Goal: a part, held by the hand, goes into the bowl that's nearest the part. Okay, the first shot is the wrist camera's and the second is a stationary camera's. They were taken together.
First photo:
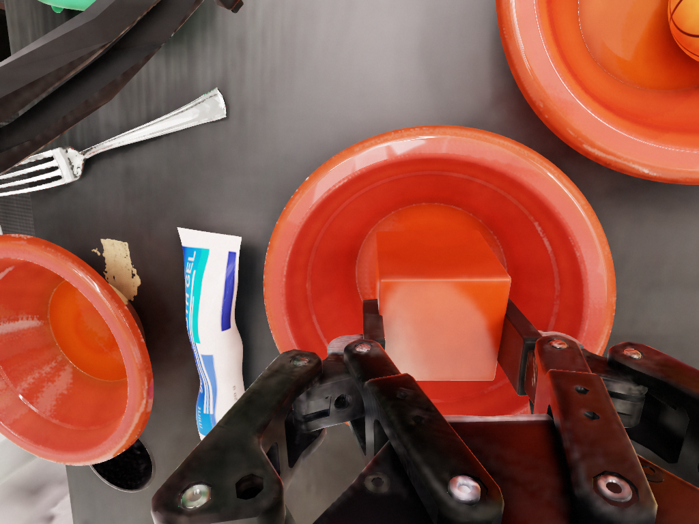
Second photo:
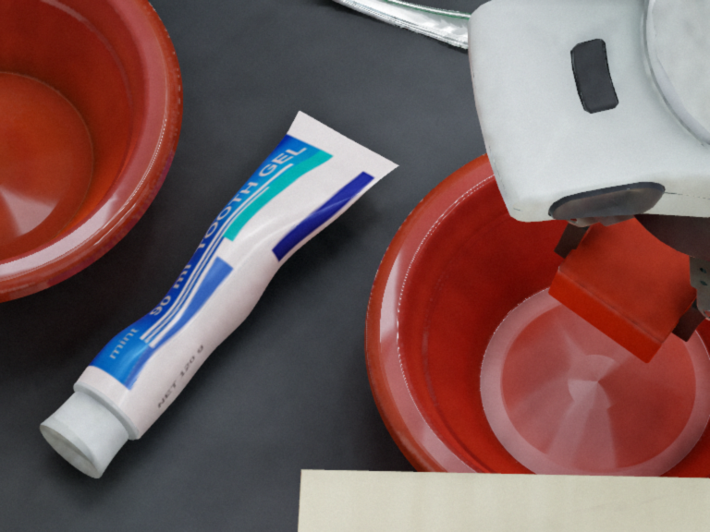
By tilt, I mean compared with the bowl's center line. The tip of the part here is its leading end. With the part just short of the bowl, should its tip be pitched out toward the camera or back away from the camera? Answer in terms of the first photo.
Back away from the camera

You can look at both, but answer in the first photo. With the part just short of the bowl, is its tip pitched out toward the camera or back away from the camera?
Out toward the camera

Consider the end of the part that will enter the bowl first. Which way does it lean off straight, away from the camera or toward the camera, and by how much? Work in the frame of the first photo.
Toward the camera, 9.2°

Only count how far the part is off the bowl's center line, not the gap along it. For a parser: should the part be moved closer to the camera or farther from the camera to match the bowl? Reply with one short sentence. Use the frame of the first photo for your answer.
It should be moved farther from the camera.

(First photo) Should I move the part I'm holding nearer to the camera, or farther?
I should move it farther.

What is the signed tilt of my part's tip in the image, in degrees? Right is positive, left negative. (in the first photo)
-13.0°

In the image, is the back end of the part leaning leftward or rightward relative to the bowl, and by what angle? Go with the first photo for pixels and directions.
Rightward, 13.0°
